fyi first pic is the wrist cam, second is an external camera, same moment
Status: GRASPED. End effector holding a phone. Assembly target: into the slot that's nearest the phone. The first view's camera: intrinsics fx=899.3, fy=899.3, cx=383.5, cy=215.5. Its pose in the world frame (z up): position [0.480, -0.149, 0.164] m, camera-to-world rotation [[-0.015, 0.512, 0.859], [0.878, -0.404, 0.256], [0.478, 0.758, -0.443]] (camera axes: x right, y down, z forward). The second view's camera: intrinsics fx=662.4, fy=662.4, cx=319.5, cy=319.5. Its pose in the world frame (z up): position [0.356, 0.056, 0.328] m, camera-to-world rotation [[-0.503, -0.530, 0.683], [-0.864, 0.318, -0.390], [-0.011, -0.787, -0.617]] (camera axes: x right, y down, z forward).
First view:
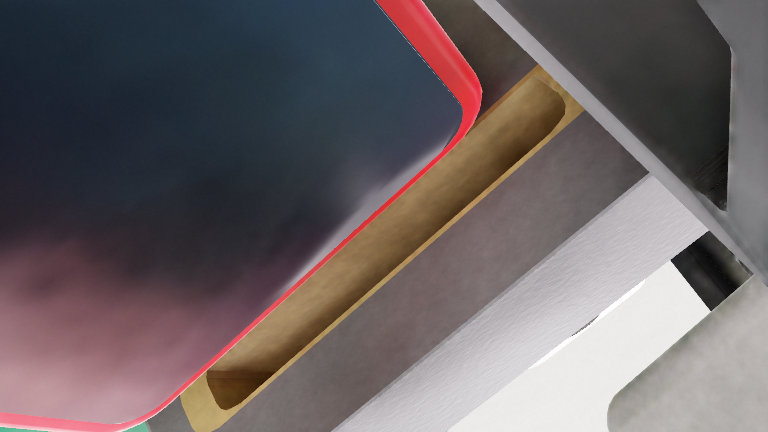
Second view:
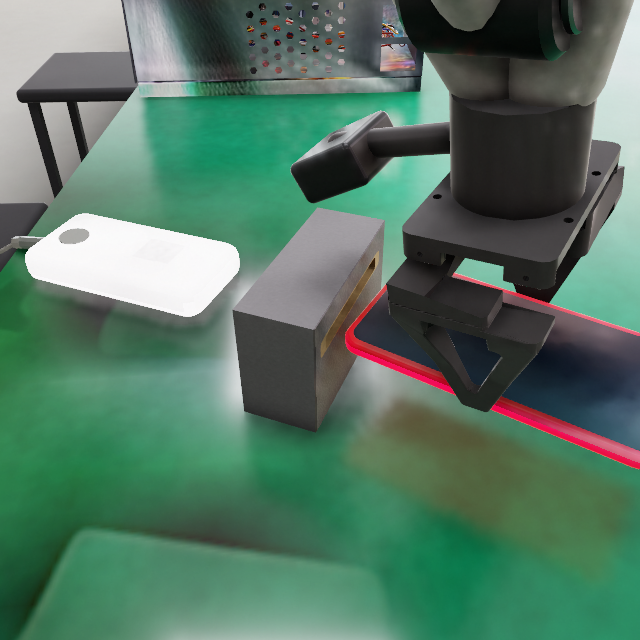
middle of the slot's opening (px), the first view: [369, 256]
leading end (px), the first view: [298, 264]
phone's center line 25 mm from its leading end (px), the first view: [213, 223]
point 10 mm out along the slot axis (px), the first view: [336, 249]
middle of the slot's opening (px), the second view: [352, 299]
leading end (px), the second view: [374, 299]
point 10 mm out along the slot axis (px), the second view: [368, 303]
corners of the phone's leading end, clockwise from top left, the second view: [403, 260], [403, 270], [343, 343], [342, 332]
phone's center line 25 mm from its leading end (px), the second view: [413, 313]
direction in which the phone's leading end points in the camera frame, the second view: [-0.84, -0.33, 0.42]
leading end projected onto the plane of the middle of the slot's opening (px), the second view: [356, 295]
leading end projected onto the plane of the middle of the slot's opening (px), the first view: [338, 271]
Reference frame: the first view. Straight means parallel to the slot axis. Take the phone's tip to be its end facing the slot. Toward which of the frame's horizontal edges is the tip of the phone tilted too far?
Toward the bottom edge
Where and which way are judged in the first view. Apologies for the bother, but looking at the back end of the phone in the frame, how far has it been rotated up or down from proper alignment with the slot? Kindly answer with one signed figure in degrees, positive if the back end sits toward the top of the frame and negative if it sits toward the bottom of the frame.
+8°
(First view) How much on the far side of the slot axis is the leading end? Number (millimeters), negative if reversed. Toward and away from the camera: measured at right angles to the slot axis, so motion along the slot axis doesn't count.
6
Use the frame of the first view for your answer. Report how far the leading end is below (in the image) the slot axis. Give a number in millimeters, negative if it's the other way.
4
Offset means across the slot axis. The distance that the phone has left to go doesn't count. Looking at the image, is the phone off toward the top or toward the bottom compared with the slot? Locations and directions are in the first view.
It's off toward the bottom of the image.
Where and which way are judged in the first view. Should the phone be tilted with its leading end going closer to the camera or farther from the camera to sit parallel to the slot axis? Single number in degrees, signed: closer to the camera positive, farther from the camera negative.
7
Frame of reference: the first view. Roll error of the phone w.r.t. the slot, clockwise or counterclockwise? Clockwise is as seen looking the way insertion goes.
counterclockwise
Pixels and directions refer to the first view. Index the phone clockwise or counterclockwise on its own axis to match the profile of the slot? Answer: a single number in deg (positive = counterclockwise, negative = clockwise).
-6
